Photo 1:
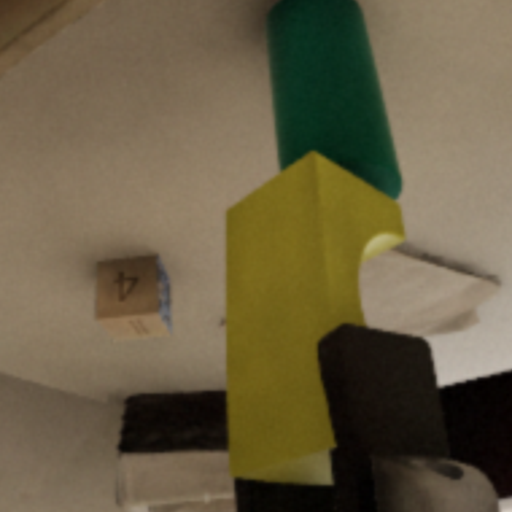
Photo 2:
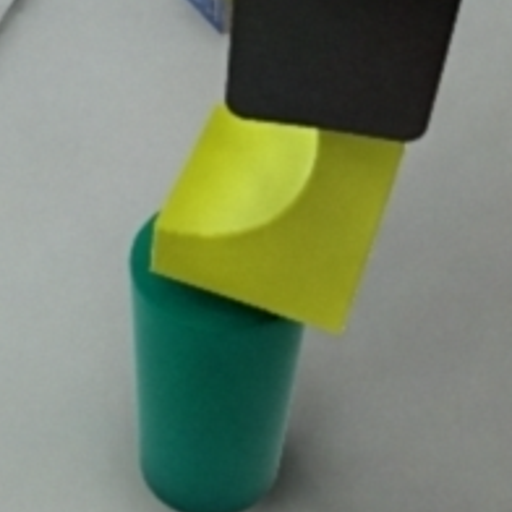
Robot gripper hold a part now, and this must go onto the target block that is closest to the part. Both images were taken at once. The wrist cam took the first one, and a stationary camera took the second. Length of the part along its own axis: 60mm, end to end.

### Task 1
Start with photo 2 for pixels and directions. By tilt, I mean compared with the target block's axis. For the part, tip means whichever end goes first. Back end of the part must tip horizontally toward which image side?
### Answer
Left
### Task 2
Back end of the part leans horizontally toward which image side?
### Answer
Right
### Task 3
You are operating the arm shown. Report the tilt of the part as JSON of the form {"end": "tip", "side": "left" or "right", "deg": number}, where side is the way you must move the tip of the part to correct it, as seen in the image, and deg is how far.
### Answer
{"end": "tip", "side": "right", "deg": 4}
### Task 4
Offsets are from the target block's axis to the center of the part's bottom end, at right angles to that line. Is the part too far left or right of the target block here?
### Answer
right
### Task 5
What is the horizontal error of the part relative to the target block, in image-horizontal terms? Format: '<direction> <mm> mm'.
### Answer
right 7.3 mm
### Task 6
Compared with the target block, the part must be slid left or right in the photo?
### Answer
Left
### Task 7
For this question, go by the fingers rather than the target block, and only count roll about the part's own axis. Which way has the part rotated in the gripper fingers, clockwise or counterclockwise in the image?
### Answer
Clockwise
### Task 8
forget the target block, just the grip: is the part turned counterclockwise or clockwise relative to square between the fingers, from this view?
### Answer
clockwise
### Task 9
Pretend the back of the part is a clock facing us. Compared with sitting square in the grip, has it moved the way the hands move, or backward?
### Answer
It has moved the way the hands move, 12°.
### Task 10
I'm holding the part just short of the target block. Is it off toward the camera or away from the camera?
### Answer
It's off away from the camera.
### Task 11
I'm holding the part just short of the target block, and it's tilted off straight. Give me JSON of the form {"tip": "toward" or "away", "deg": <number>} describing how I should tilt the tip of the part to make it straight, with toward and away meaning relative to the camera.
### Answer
{"tip": "toward", "deg": 2}
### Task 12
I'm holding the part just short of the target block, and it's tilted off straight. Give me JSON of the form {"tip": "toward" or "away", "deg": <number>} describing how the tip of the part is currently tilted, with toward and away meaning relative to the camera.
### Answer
{"tip": "away", "deg": 2}
